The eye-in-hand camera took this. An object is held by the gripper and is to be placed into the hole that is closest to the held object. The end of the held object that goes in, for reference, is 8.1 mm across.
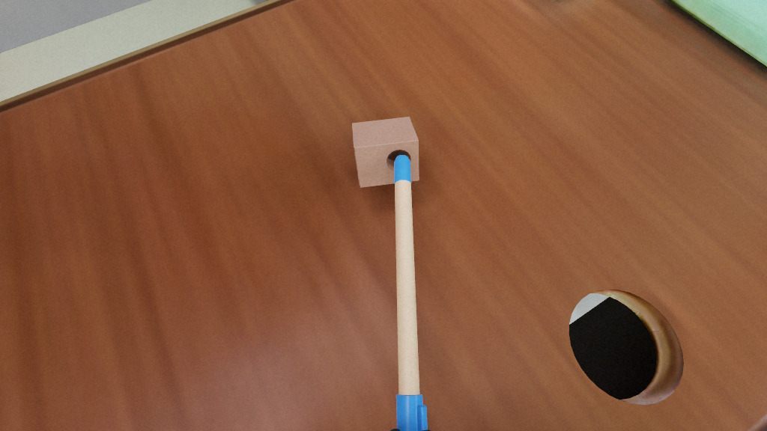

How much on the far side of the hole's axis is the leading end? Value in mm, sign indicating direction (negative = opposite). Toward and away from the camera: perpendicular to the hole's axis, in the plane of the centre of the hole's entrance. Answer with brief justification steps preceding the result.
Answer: Leading end at [402, 158], hole at [398, 160]
Gap along the axis ≈ 13.8 mm
Pushed straight in, it lands at [398, 145]
Its miss has a component of 15.3 px nearer to the camera
Scale that way ≈ 1.66 px/mm
Offset = 15.3 / 1.66 = 9.2 mm
Final answer: -9.2
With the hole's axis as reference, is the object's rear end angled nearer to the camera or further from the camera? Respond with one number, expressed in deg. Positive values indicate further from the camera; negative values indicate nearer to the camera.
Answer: 25
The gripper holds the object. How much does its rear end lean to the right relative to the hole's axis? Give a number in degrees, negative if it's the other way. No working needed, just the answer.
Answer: -12
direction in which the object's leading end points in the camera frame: [0.00, -0.91, 0.41]
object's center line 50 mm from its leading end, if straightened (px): [420, 223]
